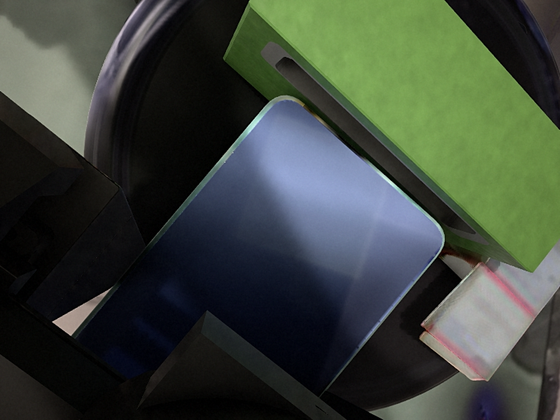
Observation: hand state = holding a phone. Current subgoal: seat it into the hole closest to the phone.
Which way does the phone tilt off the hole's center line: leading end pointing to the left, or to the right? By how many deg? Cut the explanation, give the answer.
1.2° right
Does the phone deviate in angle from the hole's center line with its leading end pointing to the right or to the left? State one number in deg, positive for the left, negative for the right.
-1.2
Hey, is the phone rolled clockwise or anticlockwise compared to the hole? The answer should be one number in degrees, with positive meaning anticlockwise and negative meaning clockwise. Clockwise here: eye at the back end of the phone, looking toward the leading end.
8.0
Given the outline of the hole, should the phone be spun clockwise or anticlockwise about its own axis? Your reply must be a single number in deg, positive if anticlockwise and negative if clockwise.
-8.0
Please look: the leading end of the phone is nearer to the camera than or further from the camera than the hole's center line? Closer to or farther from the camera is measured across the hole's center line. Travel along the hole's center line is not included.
further
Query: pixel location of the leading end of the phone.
(367, 163)
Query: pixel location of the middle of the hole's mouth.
(378, 152)
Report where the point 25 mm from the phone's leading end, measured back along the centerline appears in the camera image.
(323, 215)
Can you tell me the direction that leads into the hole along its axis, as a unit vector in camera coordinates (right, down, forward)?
[0.63, -0.78, 0.02]
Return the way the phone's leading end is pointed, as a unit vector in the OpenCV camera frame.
[0.64, -0.77, 0.02]
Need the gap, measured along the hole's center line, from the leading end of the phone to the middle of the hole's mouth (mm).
1.9
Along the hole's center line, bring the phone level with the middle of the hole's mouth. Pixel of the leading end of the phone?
(370, 159)
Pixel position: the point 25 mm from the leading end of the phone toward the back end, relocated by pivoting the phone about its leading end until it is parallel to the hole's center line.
(324, 216)
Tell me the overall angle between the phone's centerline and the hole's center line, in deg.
1.2
